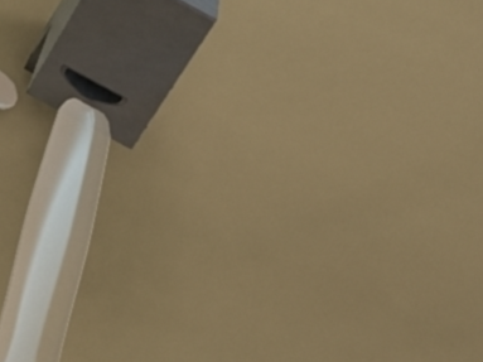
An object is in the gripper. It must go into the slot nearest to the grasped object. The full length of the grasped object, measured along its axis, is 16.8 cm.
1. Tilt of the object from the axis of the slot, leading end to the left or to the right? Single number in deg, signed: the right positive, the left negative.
-1
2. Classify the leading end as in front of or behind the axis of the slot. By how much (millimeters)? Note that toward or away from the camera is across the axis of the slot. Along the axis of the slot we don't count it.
Behind, 3.5 mm
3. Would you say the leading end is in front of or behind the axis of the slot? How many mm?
Behind, 3.5 mm
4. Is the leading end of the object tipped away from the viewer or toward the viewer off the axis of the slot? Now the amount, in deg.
Away, 2°
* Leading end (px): (87,105)
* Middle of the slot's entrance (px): (90,89)
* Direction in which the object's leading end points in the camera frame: [0.17, -0.39, 0.91]
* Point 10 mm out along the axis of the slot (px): (84,112)
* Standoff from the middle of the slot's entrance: 0.6 mm
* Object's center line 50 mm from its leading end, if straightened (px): (49,242)
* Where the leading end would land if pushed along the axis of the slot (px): (87,104)
